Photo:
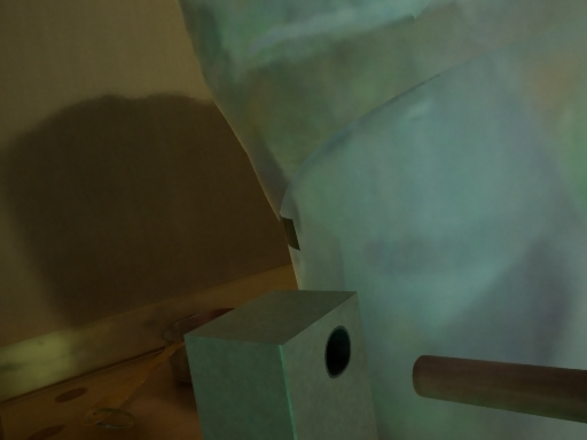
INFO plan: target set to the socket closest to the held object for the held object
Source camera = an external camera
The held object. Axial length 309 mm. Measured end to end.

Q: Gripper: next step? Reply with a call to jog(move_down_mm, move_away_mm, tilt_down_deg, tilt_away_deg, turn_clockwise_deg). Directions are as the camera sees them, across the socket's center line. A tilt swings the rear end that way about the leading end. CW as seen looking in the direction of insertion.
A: jog(-3.8, 0.2, 1, -1, 0)
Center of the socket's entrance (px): [338, 352]
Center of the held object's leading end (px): [415, 375]
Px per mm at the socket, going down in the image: 3.5
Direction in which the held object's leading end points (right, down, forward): [-0.83, 0.08, 0.55]
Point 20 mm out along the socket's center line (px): [402, 359]
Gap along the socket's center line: 23.8 mm
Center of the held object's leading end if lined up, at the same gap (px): [416, 360]
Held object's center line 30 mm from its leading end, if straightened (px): [542, 391]
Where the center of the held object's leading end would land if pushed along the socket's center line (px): [337, 365]
